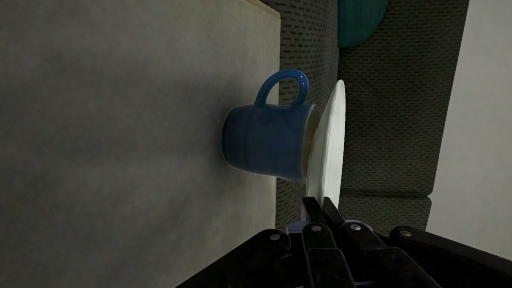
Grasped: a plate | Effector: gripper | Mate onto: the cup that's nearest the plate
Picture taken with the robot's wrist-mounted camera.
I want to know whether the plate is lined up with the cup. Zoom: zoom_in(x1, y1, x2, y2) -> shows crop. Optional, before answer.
zoom_in(170, 48, 410, 288)
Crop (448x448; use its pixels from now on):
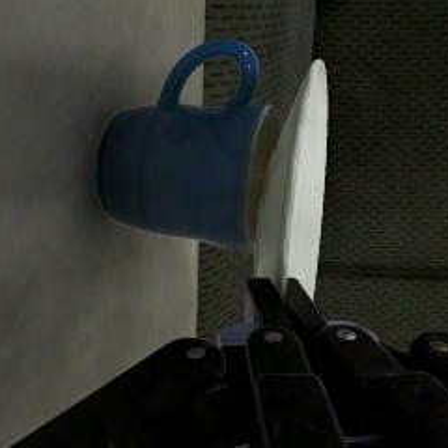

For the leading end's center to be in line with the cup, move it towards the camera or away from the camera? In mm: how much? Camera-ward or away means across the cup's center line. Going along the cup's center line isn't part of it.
Hard to tell from this view: somewhere between 8.0 mm towards and 10.0 mm away. A closer look or another angle would help.

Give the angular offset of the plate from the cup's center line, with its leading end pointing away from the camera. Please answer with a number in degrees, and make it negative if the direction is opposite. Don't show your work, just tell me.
-1

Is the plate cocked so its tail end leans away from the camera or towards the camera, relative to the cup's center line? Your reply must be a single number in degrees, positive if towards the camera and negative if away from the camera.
-1

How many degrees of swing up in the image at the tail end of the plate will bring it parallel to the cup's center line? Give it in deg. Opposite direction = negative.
-1

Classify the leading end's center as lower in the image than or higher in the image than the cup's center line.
lower

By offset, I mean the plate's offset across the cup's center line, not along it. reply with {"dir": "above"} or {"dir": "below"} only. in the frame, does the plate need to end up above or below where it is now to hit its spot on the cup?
{"dir": "above"}

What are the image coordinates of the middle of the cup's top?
(265, 179)

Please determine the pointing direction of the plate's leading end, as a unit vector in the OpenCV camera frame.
[-0.93, -0.08, 0.35]

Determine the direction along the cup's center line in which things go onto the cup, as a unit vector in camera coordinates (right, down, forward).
[-0.93, -0.10, 0.37]

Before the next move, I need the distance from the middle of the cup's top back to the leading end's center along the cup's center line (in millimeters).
3.7 mm

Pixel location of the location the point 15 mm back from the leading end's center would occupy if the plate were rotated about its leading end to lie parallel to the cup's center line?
(306, 236)

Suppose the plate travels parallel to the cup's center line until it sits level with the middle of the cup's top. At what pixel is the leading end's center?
(261, 230)
